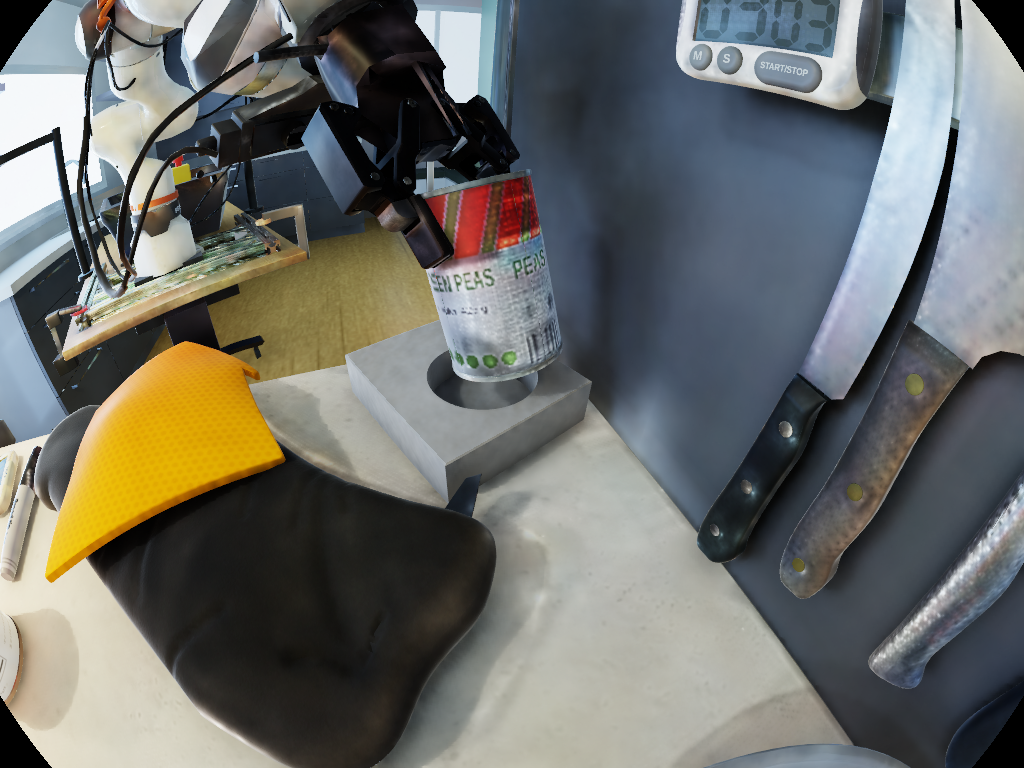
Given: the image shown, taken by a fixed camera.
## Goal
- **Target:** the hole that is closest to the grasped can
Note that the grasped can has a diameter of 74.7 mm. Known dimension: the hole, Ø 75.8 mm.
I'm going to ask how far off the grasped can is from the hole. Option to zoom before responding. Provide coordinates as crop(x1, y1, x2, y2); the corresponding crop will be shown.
crop(400, 60, 760, 420)
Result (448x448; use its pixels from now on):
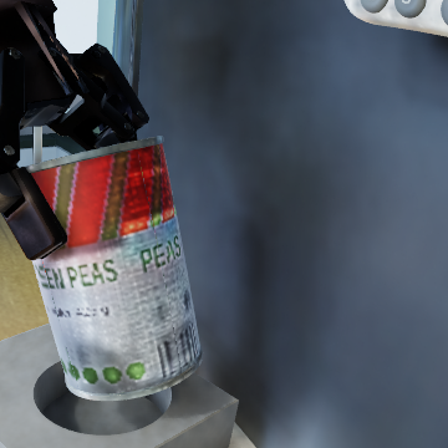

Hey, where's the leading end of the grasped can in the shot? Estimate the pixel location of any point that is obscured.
[133, 365]

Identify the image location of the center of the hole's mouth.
[102, 389]

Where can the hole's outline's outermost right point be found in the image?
[171, 392]

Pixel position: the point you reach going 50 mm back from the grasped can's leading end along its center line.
[113, 276]

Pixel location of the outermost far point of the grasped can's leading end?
[135, 338]

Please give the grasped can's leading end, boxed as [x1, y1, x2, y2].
[66, 335, 202, 401]

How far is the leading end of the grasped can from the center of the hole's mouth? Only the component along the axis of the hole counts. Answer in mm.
15.5 mm

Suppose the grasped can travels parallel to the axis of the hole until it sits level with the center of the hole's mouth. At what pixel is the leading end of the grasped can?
[132, 388]

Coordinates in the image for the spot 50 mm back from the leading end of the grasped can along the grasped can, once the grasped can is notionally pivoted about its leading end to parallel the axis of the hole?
[138, 278]

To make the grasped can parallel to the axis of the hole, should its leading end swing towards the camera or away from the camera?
Away

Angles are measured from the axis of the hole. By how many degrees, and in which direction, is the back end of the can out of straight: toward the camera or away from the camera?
8°, away from the camera

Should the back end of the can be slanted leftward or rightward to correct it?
It should be slanted rightward.

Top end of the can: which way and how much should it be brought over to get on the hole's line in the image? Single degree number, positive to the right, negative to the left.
14°
